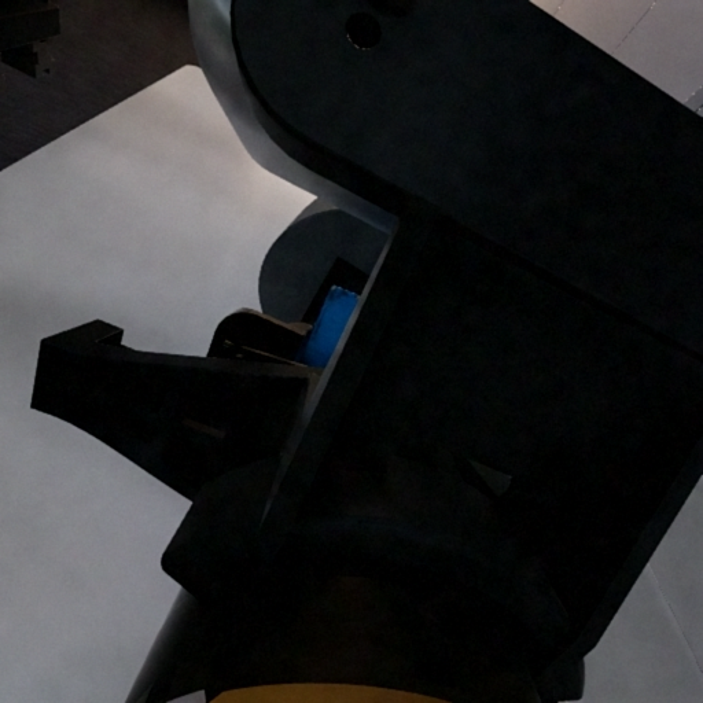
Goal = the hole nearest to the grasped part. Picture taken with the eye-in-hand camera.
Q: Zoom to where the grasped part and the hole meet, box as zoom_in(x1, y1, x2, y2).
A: zoom_in(210, 150, 510, 450)
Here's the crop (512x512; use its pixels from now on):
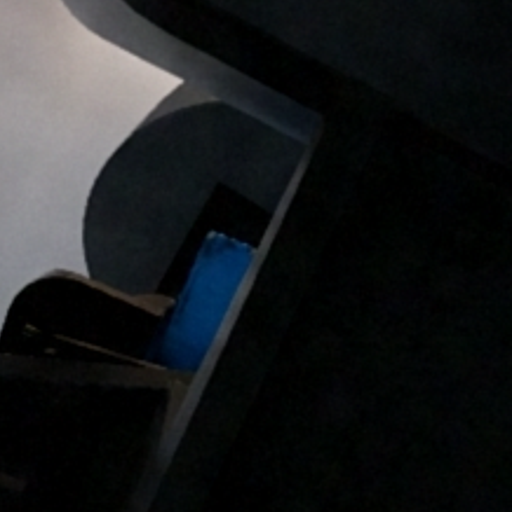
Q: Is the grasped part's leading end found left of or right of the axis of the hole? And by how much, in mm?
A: Right, 5.4 mm
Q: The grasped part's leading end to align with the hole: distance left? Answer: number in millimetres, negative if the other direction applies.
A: +5.4
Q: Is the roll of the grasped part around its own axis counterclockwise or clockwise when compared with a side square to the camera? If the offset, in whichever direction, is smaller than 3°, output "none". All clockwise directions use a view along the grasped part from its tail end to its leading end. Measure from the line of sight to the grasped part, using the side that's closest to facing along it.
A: Clockwise
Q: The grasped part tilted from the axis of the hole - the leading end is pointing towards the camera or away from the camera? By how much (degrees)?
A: Towards, 19°
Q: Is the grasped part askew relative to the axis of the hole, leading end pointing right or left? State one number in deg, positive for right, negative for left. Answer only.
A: +1
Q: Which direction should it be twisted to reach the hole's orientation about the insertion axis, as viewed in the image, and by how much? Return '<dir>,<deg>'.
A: clockwise,6
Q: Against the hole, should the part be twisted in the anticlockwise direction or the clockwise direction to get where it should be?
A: clockwise
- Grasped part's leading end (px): (263, 304)
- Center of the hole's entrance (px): (252, 283)
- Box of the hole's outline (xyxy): [152, 181, 364, 365]
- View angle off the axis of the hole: 37°
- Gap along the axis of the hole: 9.7 mm
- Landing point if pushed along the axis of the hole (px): (268, 286)
